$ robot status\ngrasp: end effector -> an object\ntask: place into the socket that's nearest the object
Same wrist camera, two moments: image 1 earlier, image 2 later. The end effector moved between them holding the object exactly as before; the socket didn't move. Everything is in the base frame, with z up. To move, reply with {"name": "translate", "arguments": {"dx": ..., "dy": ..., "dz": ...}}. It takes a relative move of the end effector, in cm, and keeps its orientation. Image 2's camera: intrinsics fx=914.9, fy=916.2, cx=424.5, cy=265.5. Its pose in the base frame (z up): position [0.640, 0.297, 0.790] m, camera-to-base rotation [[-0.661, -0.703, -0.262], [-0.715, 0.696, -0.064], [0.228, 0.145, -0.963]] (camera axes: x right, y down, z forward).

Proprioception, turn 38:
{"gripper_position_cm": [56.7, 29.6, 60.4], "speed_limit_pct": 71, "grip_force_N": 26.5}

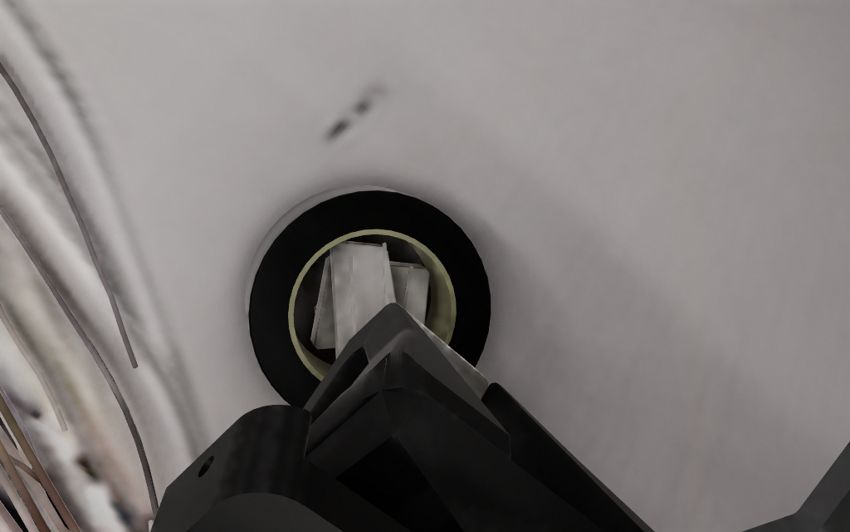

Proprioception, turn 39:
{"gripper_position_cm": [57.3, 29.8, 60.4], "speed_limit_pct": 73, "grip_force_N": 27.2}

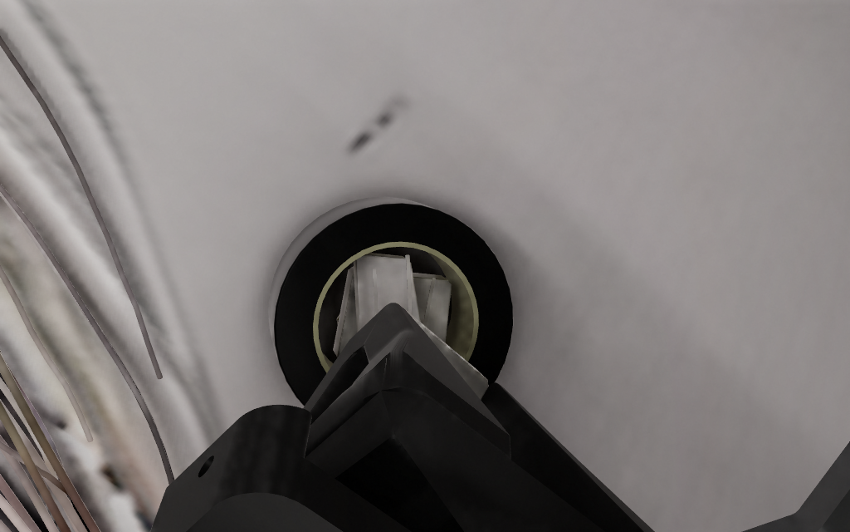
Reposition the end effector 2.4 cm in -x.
{"name": "translate", "arguments": {"dx": -2.4, "dy": 0.0, "dz": 0.0}}

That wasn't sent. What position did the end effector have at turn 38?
[56.7, 29.6, 60.4]

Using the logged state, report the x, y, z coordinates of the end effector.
[57.3, 29.8, 60.4]
